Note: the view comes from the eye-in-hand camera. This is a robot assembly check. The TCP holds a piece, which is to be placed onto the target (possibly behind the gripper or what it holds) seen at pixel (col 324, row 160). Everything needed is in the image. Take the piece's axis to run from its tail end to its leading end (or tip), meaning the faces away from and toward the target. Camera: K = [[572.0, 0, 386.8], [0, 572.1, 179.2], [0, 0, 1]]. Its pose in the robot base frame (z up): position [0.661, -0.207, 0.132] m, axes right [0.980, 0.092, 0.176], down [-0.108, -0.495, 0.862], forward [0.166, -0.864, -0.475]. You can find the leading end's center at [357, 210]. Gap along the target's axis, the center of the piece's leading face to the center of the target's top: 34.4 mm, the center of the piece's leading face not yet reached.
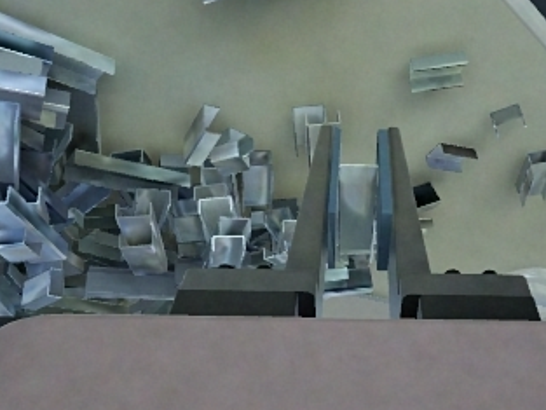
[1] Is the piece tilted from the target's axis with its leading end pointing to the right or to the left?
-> Right
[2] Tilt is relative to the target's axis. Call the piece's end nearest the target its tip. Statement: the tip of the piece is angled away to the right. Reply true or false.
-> true
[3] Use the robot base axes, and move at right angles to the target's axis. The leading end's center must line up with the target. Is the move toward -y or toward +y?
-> -y
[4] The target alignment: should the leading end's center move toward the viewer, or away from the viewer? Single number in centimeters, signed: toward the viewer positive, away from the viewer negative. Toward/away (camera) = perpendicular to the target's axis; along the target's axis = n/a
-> -2.08
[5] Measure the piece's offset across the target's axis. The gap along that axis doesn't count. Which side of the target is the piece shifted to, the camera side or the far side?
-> The camera side, 20.8 mm.
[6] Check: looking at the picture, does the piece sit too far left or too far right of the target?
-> Too far right
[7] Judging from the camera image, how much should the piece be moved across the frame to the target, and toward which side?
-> 9.1 mm toward the left
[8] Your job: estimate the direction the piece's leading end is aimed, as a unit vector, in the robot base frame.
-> [0.17, -0.12, -0.98]
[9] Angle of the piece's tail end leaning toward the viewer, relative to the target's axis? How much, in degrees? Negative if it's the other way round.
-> 8
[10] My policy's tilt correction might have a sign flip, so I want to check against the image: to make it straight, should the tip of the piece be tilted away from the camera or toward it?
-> The tip should be tilted toward the camera.
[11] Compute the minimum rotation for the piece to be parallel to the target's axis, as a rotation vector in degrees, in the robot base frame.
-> [7, 10, 0]
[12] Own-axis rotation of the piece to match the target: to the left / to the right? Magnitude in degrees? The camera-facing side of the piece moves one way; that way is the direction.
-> Right, 1°
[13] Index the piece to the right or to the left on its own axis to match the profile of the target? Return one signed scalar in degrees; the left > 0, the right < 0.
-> -1
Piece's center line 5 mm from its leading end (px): [356, 223]
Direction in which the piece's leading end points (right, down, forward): [-0.01, -0.80, 0.60]
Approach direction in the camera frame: [-0.18, -0.86, 0.48]
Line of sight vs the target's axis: 59°
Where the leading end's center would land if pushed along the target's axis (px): [342, 127]
